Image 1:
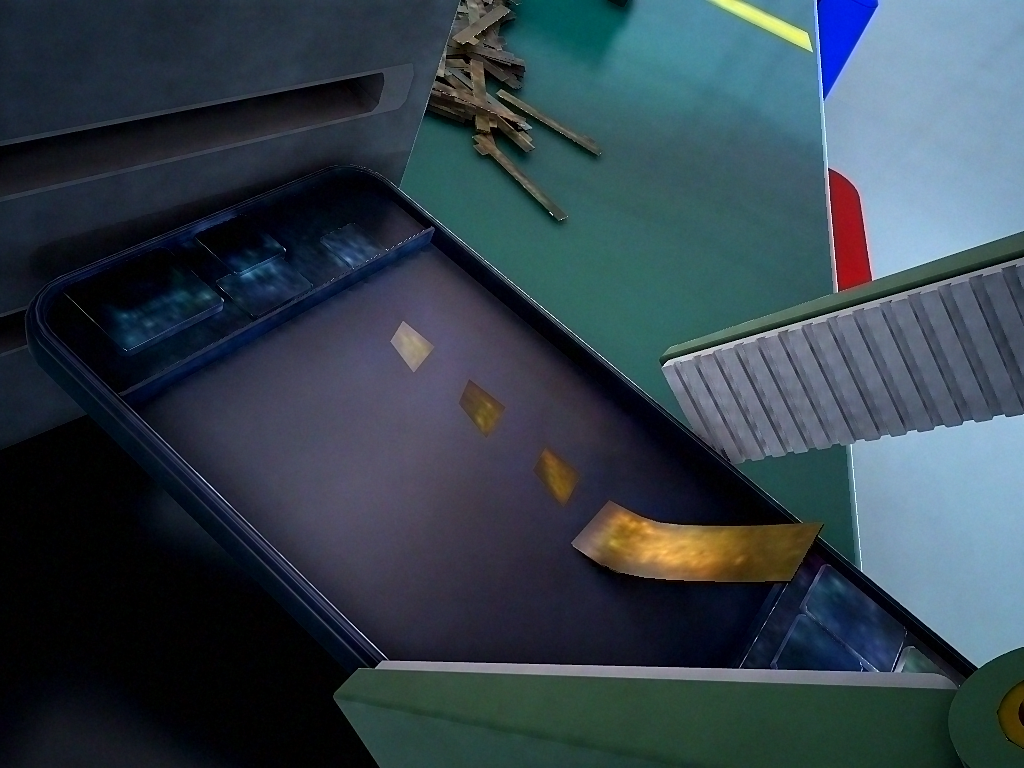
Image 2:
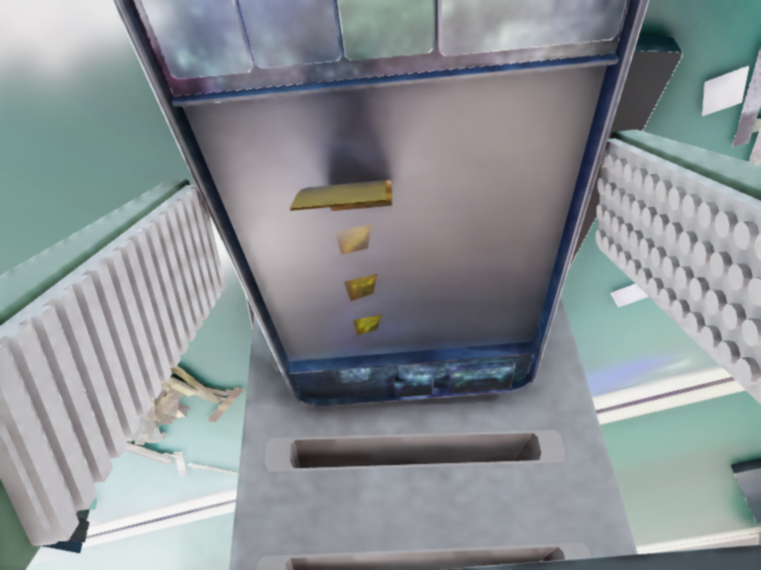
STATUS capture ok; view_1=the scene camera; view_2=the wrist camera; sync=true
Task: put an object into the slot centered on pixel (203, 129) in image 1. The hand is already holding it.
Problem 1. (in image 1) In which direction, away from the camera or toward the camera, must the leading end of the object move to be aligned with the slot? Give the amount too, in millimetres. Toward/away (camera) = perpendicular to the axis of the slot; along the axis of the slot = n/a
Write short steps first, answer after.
Image 1: leading end at (205, 226), slot at (203, 129)
Image 2: leading end at (413, 391), slot at (416, 450)
Let g be the gap along the axis, d the offset away from image 1's camera, and s the offset to the right in image 1
s ≈ -10.8 mm
In image 1 it looks 11.8 mm out along the axis: 0.76 g + 0.65 d + 0.03 s = 11.8
In image 2 it looks -5.7 mm across the axis (right is positive): -0.82 d - 0.57 s = -5.7
Solving: g = 3.6 mm, d = 14.5 mm
Answer: toward, 14.5 mm

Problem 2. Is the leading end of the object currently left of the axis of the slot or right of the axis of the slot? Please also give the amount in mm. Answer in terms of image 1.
left, 10.8 mm

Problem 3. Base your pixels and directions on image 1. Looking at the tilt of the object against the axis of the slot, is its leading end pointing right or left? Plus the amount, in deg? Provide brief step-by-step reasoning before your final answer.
Leading end at (205, 226)
50 mm back along its center line: (410, 408)
If it were straight, that would be at (383, 425)
The difference has a component of 30.4 px right
At about 6.19 px/mm, that's 30.4 / 6.19 = 4.9 mm
Its tail end leans asin(4.9 / 50) = 6° that way, so its leading end points left
Answer: left, 6°

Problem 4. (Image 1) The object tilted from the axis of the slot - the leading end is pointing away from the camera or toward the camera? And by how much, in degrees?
toward, 4°
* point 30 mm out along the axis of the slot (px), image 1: (315, 248)
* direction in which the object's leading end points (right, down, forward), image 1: [-0.75, -0.64, 0.19]
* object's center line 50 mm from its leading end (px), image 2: (407, 302)
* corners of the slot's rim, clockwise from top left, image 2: (290, 440), (536, 432), (543, 460), (289, 468)
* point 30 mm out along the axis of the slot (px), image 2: (427, 408)
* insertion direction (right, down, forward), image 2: [-0.04, 0.60, 0.80]
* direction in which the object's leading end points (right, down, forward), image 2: [0.08, 0.59, 0.80]
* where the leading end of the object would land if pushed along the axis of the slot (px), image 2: (412, 396)
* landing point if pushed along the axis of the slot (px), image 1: (193, 212)
